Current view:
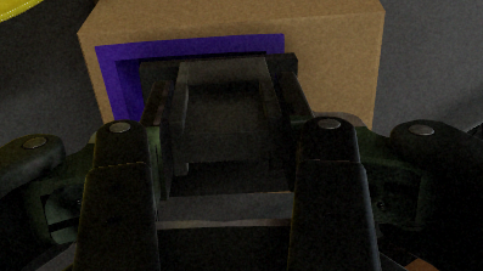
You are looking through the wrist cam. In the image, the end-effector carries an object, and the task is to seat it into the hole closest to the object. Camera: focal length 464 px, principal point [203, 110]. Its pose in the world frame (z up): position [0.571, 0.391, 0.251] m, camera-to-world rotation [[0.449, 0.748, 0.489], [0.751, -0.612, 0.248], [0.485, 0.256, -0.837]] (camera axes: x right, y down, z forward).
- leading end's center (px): [221, 128]
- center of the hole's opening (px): [198, 120]
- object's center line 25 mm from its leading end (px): [223, 160]
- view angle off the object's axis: 27 degrees
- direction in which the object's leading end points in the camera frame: [0.02, -0.42, 0.91]
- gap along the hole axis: 10.8 mm
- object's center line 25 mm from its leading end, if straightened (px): [218, 170]
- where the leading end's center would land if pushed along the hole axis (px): [223, 113]

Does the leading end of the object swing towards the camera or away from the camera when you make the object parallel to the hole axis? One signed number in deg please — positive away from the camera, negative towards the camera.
-11

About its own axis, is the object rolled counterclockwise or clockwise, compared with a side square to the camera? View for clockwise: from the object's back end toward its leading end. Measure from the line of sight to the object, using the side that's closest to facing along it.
counterclockwise

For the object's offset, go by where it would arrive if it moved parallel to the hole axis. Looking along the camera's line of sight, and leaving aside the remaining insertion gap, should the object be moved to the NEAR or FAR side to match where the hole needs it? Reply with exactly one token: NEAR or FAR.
FAR

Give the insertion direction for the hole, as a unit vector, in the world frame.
[0.00, 0.62, -0.79]

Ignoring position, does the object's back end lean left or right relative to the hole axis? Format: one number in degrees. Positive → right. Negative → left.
2

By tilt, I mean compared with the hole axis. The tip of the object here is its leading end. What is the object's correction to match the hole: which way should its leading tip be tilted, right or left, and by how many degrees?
Right, 2 degrees

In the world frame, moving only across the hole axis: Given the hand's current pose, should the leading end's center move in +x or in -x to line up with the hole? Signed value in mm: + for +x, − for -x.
-0.9

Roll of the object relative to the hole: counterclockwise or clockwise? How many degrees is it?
2 degrees clockwise

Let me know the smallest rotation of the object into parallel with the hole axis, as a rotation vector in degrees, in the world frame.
[8, 6, 5]

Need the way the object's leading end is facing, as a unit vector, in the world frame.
[0.14, 0.50, -0.86]
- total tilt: 11 degrees
